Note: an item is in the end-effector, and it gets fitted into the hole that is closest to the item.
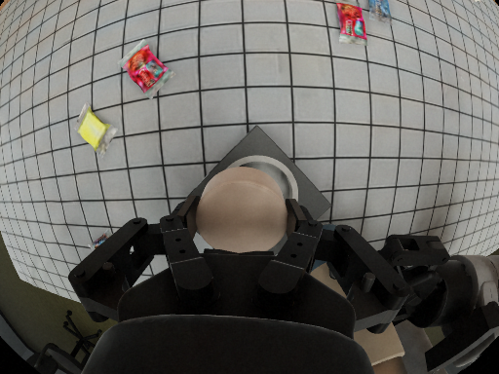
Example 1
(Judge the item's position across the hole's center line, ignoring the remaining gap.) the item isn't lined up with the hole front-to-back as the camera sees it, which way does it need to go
back, away from the camera
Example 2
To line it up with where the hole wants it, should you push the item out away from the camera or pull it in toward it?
Push out
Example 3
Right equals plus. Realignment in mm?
12.7 mm
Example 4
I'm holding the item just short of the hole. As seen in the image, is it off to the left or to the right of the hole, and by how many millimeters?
To the left, 12.7 mm
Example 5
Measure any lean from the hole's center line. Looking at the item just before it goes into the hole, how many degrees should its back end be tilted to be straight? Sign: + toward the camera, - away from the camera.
+11°
